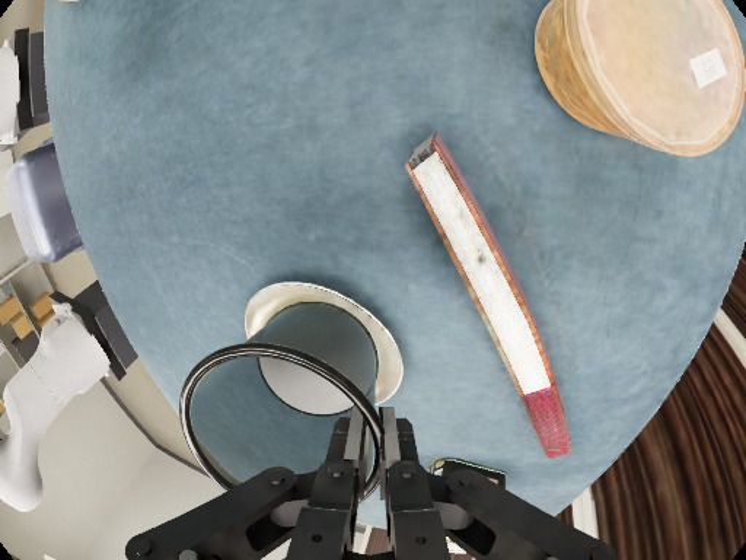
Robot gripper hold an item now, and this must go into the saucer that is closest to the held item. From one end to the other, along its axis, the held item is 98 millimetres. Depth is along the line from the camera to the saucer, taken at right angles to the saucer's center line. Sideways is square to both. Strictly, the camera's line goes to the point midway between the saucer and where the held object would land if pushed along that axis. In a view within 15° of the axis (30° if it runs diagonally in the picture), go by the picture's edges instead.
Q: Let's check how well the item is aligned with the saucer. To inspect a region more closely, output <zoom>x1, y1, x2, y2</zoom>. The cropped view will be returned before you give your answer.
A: <zoom>140, 100, 580, 540</zoom>
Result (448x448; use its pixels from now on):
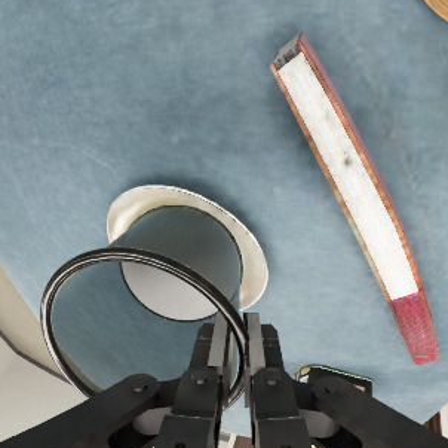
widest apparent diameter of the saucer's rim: 168 px
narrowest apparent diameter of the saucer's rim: 106 px
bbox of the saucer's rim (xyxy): [108, 188, 263, 313]
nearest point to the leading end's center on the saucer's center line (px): [166, 287]
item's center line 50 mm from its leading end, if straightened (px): [147, 325]
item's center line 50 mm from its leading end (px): [160, 301]
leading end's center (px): [179, 266]
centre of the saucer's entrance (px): [180, 261]
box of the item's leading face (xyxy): [120, 204, 243, 319]

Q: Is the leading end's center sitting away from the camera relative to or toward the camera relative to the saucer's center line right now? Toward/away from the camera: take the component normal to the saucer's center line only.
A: toward

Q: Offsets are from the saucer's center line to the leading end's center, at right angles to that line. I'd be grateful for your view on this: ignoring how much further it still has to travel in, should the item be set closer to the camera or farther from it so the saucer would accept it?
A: farther

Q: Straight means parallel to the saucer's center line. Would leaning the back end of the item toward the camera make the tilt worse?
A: Yes

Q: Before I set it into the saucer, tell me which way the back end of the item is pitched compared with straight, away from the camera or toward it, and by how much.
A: Toward the camera by 27.0°
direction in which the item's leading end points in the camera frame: [0.04, -0.13, 0.99]
